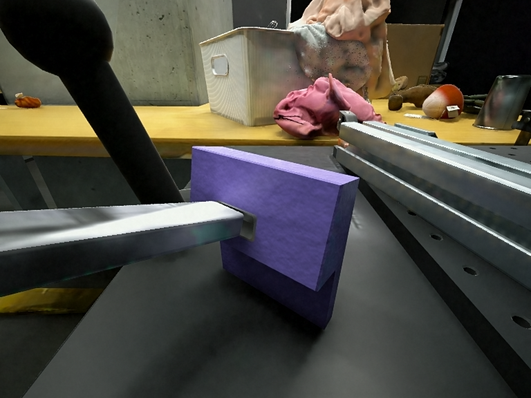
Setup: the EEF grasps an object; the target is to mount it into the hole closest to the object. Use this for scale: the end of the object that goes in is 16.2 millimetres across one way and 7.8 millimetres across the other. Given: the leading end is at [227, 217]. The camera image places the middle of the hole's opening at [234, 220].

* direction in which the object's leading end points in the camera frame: [0.53, -0.03, 0.85]
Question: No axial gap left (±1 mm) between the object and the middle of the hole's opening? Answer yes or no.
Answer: yes
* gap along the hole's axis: 0.09 cm
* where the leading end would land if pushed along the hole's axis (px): [229, 216]
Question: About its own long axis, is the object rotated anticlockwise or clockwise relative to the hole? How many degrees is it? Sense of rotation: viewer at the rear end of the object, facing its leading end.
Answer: 0 degrees
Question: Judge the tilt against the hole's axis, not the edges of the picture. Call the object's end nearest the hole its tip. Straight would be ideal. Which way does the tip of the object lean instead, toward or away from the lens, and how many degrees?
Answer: Away from the lens, 6°
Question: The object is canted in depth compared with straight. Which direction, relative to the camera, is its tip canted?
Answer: Away from the camera
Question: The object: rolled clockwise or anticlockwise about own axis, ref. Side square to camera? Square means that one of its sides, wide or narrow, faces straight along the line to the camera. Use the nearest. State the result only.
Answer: clockwise
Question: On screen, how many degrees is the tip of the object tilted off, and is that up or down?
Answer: 7°, down
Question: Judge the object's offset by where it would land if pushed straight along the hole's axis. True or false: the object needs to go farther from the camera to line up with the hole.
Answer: False
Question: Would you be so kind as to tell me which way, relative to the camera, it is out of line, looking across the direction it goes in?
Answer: Away from the camera
